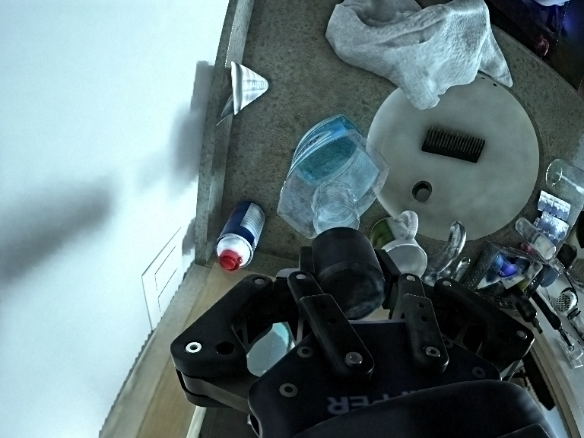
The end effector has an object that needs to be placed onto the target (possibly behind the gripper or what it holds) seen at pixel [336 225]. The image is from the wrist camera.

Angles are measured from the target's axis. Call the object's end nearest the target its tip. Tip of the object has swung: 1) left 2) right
1
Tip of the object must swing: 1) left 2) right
2
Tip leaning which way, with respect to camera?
Away from the camera.
